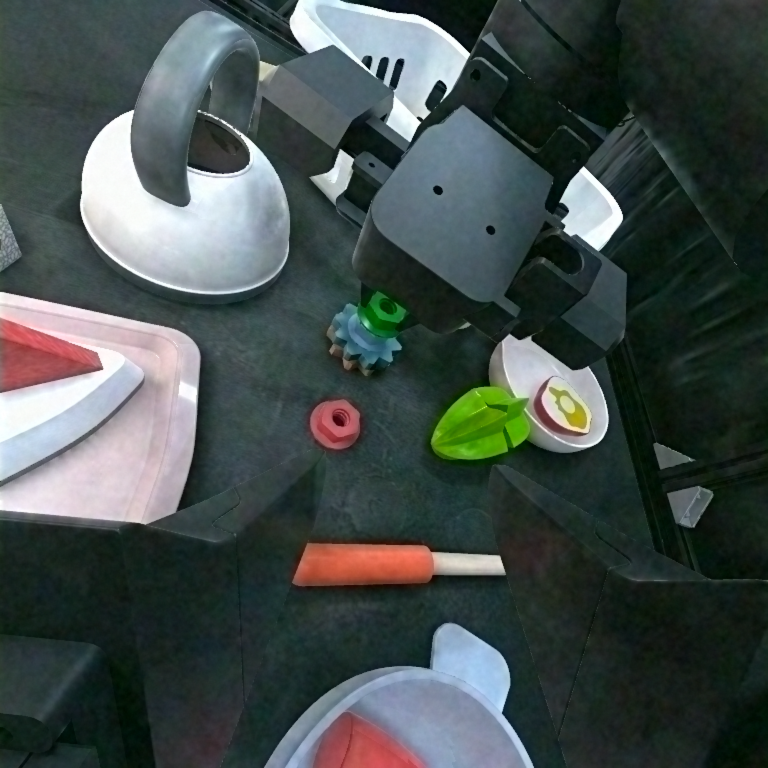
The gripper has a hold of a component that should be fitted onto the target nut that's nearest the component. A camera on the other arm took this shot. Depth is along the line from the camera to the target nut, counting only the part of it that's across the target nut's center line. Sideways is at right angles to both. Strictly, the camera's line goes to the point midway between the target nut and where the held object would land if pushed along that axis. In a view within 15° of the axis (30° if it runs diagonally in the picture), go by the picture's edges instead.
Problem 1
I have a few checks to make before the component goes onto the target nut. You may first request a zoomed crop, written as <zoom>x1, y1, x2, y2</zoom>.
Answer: <zoom>320, 270, 420, 370</zoom>
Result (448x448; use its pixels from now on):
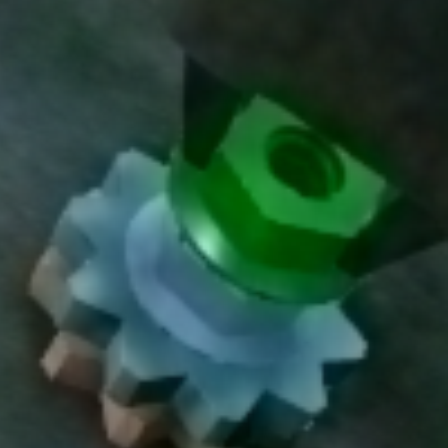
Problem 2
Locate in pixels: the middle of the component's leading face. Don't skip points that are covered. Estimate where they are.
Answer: [270, 212]
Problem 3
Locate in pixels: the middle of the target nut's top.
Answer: [253, 234]
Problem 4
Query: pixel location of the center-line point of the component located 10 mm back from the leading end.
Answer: [298, 172]
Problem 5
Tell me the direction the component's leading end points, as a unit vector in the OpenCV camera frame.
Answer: [-0.41, 0.45, 0.79]
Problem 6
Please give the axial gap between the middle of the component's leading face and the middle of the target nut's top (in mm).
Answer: 8.6 mm
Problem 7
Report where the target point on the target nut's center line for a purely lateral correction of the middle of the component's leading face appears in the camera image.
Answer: [276, 200]
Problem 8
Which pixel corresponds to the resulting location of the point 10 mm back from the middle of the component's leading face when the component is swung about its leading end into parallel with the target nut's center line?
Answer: [300, 171]
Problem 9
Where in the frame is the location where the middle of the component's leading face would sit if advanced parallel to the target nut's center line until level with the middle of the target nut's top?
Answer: [247, 246]
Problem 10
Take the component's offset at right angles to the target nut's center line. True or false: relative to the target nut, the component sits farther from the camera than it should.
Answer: False
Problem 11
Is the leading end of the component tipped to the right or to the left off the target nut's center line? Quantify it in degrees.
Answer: right, 1°
